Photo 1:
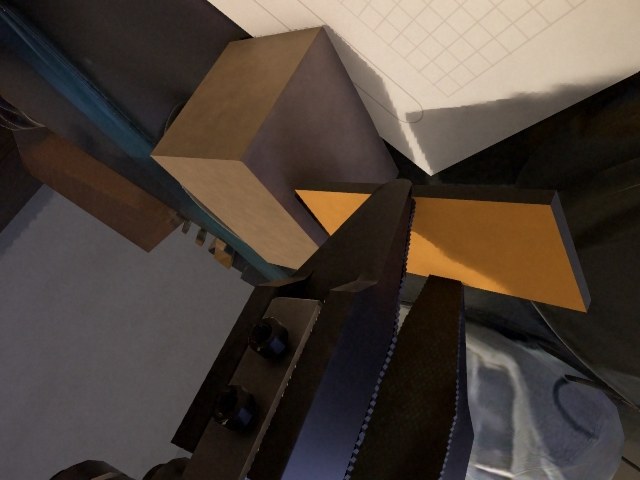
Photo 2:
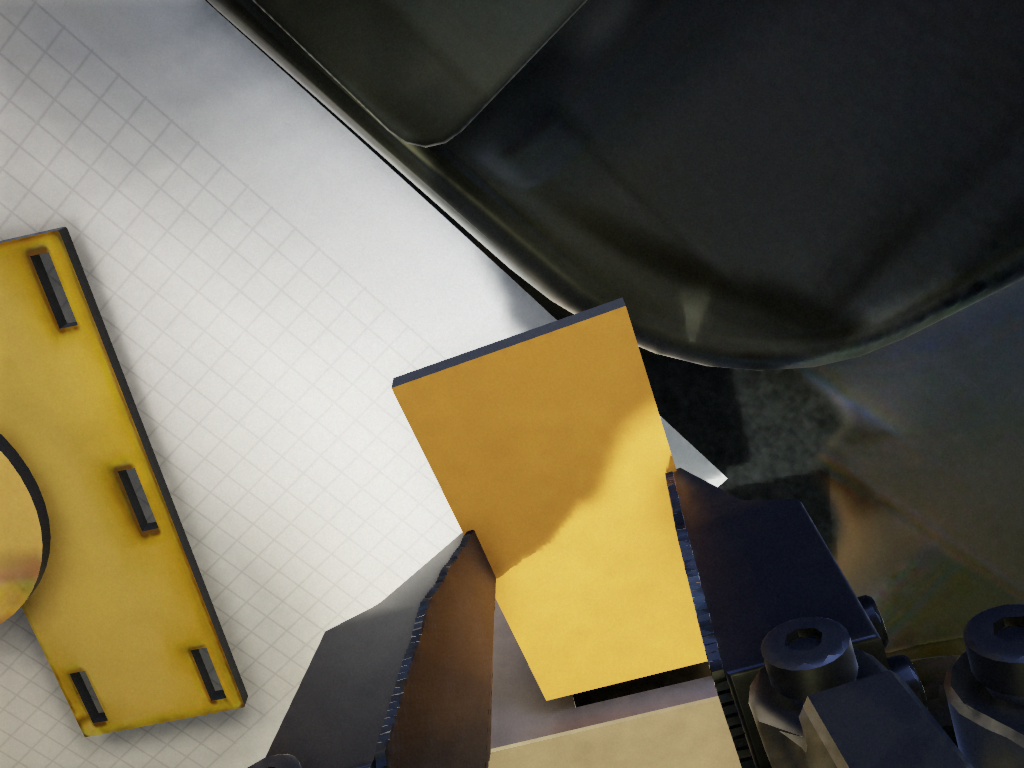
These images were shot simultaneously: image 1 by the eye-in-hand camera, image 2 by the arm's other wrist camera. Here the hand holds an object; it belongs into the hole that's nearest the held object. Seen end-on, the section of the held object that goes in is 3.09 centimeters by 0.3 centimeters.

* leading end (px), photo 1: x=325, y=222
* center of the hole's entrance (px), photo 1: x=324, y=224
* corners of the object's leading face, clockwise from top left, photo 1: x=297, y=180, x=354, y=250, x=349, y=259, x=290, y=189
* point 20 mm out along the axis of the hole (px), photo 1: x=386, y=233
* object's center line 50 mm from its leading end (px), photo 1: x=508, y=250
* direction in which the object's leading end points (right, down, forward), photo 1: [-0.69, -0.13, 0.71]
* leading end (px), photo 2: x=638, y=674
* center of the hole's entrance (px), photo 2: x=667, y=677
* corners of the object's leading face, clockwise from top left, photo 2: x=547, y=693, x=728, y=641, x=733, y=654, x=549, y=707
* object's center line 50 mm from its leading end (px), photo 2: x=538, y=415
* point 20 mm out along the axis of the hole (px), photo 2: x=647, y=576
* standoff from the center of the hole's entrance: 0.38 cm
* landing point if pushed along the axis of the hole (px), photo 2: x=642, y=692
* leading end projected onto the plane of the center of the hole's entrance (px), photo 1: x=314, y=220
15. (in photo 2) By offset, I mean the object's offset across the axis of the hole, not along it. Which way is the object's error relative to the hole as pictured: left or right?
Left
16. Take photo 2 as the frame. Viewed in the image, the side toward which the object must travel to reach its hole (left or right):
Right
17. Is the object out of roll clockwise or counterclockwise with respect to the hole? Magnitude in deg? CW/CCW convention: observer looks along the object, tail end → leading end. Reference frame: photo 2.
clockwise, 4°
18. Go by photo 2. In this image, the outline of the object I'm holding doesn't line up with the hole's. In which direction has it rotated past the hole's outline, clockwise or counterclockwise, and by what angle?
Clockwise, 4°.
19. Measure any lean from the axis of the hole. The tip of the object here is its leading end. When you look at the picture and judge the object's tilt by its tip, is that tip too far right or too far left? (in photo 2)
The tip is too far right.
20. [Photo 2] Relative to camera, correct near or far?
Far
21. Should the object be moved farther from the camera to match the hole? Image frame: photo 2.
Yes
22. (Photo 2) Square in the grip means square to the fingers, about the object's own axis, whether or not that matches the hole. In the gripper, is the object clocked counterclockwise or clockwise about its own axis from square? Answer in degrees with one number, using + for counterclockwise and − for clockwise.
+2
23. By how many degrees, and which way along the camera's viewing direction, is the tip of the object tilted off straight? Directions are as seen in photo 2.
4° away from the camera
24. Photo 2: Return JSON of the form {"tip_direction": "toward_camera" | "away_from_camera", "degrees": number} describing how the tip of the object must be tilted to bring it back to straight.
{"tip_direction": "toward_camera", "degrees": 4}
